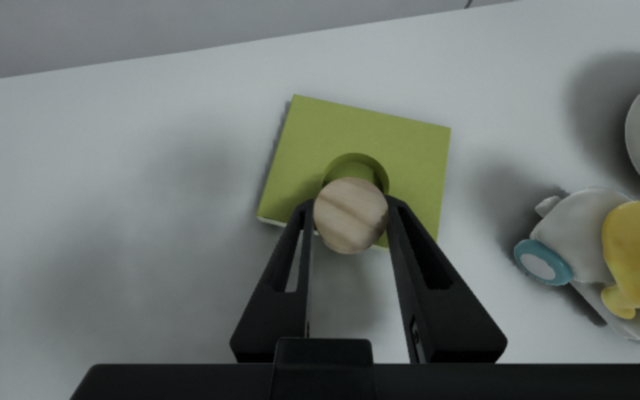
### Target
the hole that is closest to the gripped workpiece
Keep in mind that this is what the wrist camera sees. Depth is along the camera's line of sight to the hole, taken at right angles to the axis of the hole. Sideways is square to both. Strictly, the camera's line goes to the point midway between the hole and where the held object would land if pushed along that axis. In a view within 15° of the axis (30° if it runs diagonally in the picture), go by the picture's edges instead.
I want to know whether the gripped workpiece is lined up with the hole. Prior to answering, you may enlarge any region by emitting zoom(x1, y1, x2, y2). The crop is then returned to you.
zoom(230, 110, 460, 340)
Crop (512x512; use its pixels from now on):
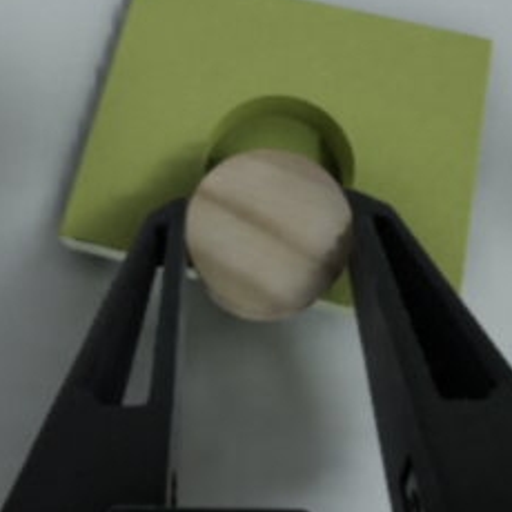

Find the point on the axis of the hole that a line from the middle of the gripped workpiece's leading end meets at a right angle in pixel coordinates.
[283, 155]

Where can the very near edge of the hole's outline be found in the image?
[247, 230]

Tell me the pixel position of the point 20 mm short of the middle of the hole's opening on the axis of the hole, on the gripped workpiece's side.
[292, 133]

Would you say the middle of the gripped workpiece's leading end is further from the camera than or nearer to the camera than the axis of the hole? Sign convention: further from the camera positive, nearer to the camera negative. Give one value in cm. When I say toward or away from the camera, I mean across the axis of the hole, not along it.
-2.20

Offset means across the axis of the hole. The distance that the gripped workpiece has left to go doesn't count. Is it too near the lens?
Yes

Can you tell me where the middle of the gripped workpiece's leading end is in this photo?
[263, 249]

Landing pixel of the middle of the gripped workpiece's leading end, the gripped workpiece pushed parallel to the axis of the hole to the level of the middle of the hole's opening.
[259, 254]

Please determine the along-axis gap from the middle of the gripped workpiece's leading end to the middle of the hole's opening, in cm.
0.67 cm

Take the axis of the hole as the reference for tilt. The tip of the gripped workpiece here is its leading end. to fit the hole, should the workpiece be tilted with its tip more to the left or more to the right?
left

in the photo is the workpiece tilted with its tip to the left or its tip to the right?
right

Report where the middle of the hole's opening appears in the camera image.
[279, 164]

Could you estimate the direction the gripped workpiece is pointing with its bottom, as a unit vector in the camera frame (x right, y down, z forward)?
[0.05, 0.27, 0.96]
